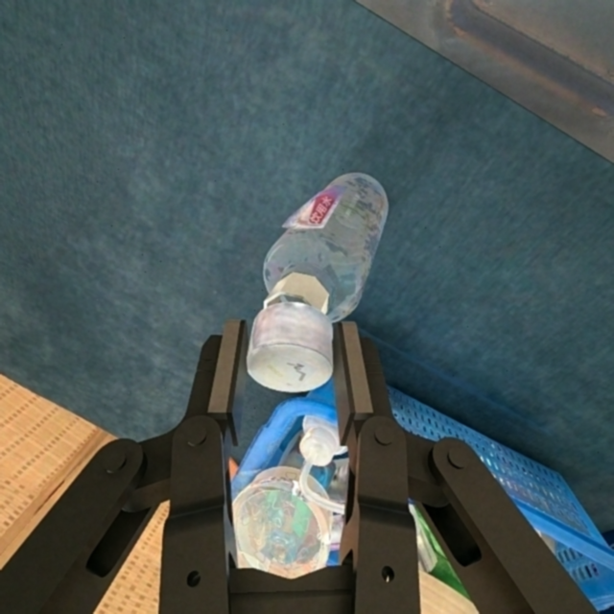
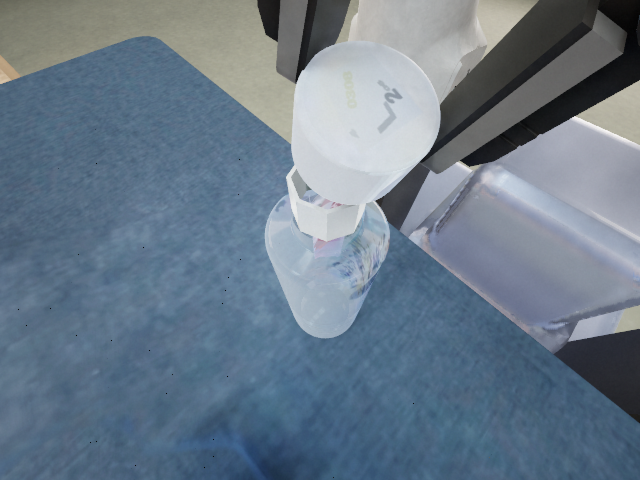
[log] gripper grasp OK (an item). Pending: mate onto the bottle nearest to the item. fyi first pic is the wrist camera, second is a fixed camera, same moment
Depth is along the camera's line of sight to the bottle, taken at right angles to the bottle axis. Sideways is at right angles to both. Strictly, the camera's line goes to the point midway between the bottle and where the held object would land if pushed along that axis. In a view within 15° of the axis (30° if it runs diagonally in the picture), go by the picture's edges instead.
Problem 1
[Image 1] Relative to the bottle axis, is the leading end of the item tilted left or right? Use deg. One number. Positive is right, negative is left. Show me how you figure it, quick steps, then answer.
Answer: Leading end at (293, 327)
20 mm back along its center line: (289, 368)
If it were straight, that would be at (276, 358)
The difference has a component of 16.1 px right
At about 2.66 px/mm, that's 16.1 / 2.66 = 6.1 mm
Its back end leans asin(6.1 / 20) = 18° that way, so its leading end points left
Answer: -18

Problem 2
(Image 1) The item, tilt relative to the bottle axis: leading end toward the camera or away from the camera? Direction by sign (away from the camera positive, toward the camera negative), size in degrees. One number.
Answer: -6

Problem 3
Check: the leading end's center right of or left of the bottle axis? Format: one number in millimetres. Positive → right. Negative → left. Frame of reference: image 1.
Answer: 3.4

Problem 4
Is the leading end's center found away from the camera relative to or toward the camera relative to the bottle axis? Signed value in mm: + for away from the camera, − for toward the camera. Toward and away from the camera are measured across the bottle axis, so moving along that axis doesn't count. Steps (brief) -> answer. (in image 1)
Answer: Image 1: leading end at (293, 327), bottle at (290, 317)
Image 2: leading end at (347, 152), bottle at (328, 177)
Let g be the gap along the axis, d the offset away from image 1's camera, and s the offset to the right in image 1
s ≈ 3.4 mm
In image 1 it looks 2.9 mm out along the axis: 0.65 g + 0.76 d - 0.01 s = 2.9
In image 2 it looks 7.3 mm out along the axis: 0.67 g - 0.54 d - 0.5 s = 7.3
Solving: g = 9.8 mm, d = -4.5 mm
Answer: -4.5

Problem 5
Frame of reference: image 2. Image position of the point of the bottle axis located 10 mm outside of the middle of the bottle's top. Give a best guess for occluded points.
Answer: (329, 154)

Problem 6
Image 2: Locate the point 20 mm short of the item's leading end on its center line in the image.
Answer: (369, 105)

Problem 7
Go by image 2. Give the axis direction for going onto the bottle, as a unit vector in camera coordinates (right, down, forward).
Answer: [0.00, 0.49, 0.87]

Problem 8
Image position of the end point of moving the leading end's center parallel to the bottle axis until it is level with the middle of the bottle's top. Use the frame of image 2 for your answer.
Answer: (345, 176)

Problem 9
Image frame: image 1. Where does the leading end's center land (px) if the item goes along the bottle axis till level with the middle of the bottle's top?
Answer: (300, 314)

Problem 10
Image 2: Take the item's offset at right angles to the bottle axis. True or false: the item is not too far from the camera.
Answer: False

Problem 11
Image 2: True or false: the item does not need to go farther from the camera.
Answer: True
